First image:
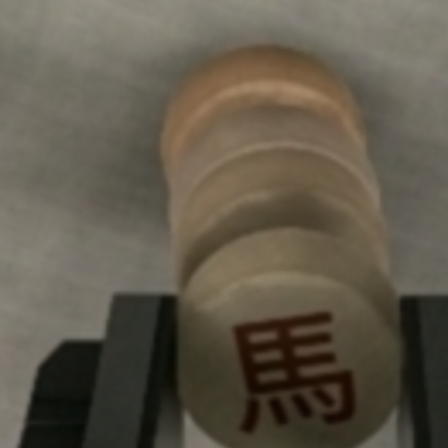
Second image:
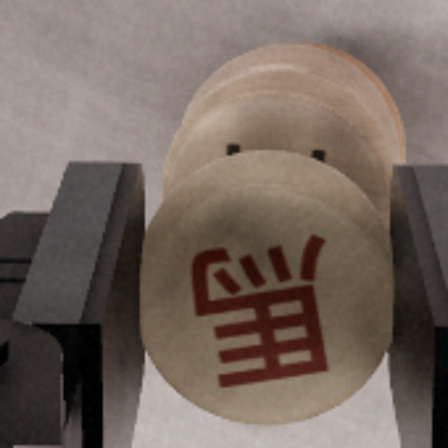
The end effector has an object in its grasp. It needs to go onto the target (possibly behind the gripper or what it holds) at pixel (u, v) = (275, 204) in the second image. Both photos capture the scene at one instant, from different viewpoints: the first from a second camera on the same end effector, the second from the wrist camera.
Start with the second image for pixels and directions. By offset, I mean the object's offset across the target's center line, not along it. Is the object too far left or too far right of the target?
right
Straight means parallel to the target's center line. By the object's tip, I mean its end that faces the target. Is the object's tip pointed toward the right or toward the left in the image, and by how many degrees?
Toward the left, 6.6°
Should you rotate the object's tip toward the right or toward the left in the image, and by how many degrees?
Toward the right, 6.6°
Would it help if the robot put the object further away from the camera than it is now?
No
